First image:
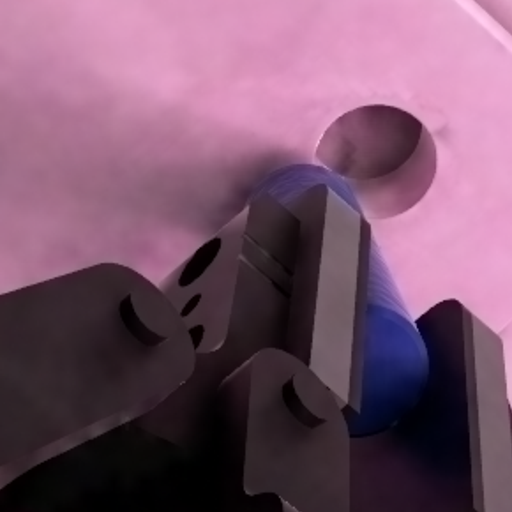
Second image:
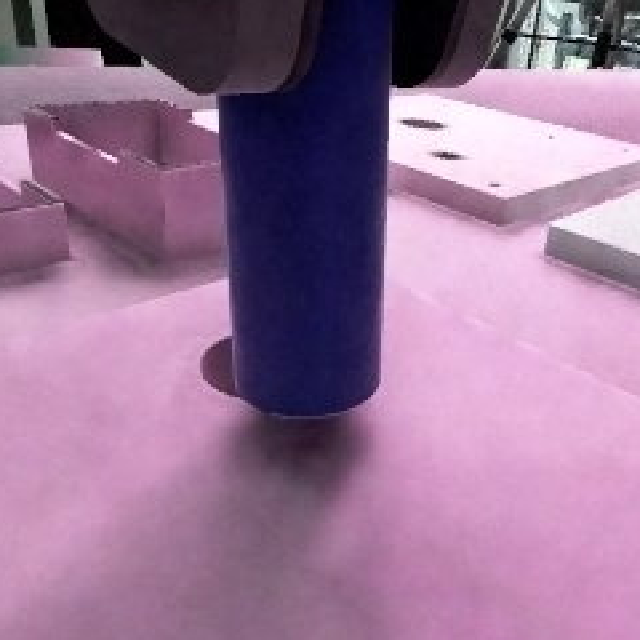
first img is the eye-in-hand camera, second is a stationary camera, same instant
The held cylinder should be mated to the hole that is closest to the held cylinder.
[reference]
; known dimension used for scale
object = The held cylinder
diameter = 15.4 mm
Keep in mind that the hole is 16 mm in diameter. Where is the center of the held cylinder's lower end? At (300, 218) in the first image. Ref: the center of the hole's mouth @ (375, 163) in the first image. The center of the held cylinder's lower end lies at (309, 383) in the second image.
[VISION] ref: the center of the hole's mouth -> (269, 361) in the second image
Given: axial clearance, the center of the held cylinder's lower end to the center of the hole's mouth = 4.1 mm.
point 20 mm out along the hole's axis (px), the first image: (392, 223)
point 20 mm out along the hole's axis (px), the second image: (271, 206)
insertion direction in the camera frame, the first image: [-0.09, -0.31, 0.95]
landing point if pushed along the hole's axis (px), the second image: (307, 414)

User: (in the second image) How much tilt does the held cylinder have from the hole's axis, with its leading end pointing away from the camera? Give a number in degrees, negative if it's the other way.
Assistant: -4

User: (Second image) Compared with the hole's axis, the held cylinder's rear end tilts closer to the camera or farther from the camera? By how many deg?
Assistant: farther, 4°
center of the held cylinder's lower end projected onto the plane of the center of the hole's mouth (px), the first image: (298, 206)

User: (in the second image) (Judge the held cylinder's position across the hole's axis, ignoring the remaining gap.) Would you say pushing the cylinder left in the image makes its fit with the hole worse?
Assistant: No

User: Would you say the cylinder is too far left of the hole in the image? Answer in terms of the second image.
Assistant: No

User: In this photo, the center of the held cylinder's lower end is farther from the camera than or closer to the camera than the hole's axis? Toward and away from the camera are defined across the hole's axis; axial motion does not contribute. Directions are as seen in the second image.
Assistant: closer
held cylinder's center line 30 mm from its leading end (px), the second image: (305, 92)

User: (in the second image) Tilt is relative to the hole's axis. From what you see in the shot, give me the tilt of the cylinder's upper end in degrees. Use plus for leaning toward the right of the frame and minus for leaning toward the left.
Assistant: -3°

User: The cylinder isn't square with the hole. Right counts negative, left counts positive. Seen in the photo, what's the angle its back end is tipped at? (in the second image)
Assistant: 3°
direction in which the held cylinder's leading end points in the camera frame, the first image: [-0.14, -0.26, 0.96]
